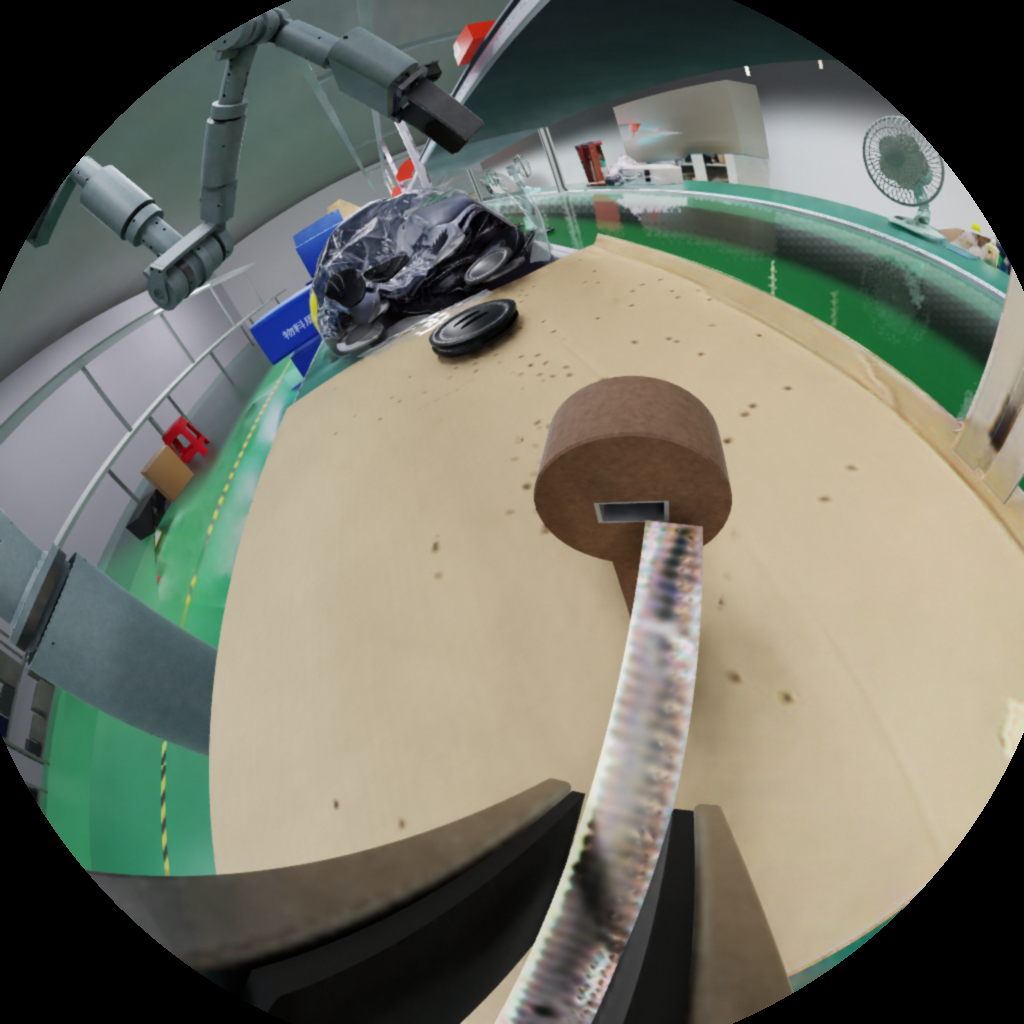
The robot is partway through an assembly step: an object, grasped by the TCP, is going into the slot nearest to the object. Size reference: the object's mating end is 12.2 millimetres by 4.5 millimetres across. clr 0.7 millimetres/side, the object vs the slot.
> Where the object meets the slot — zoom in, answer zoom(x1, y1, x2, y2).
zoom(490, 460, 810, 780)
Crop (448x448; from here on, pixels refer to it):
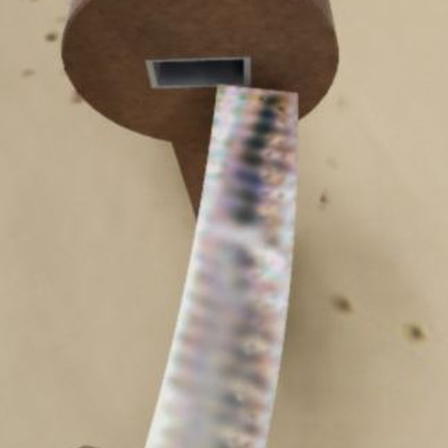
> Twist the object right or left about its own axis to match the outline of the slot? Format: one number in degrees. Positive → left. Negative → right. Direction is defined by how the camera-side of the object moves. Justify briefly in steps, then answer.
Across its leading end, its midline runs from (219, 93) to (297, 94)
Matched to the slot, that would run from (218, 92) to (297, 95)
So it's rolled about 2° left
Answer: -2
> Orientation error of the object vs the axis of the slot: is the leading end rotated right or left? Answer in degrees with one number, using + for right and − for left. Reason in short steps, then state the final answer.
Leading end at (258, 94)
30 mm back along its center line: (235, 292)
If it were straight, that would be at (254, 294)
The difference has a component of 19.1 px left
At about 8.09 px/mm, that's 19.1 / 8.09 = 2.4 mm
Its back end leans asin(2.4 / 30) = 5° that way, so its leading end points right
Answer: +5
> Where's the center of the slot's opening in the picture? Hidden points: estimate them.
(199, 73)
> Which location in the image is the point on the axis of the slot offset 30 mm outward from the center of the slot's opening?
(183, 267)
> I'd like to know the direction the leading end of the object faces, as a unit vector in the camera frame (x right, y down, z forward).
[0.30, -0.77, 0.56]
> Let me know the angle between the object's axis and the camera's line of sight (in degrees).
53
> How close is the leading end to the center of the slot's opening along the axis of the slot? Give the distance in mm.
2.5 mm
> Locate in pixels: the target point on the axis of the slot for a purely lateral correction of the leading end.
(198, 86)
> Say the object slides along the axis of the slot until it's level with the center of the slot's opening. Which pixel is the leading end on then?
(257, 80)
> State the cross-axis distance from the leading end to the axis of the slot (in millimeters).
9.1
